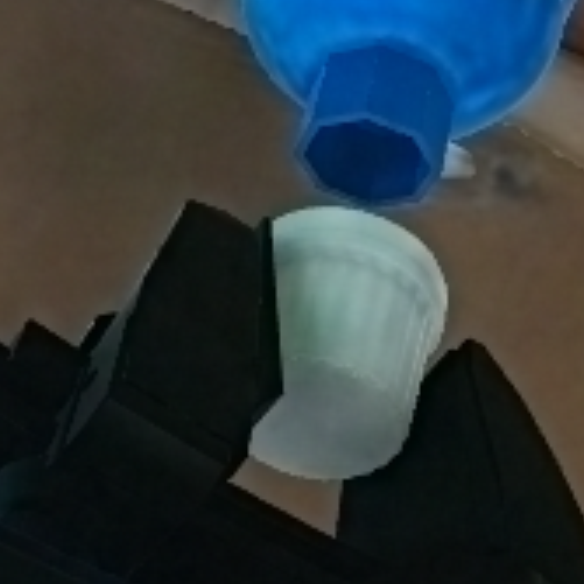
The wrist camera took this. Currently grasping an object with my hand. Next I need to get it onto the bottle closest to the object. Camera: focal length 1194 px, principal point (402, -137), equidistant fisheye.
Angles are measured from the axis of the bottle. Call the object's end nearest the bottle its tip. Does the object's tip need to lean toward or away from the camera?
It needs to lean toward the camera.

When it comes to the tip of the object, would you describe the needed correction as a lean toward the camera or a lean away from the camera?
Toward

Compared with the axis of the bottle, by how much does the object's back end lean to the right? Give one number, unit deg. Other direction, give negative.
1

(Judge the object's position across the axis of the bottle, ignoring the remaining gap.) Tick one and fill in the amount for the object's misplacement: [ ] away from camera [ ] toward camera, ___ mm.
Toward camera, 2 mm

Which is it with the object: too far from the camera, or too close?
Too close to the camera, 2 mm.
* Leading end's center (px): (342, 285)
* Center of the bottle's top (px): (367, 162)
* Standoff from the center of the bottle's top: 22 mm
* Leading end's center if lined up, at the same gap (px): (337, 292)
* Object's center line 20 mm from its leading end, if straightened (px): (310, 425)
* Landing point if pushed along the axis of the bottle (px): (372, 154)
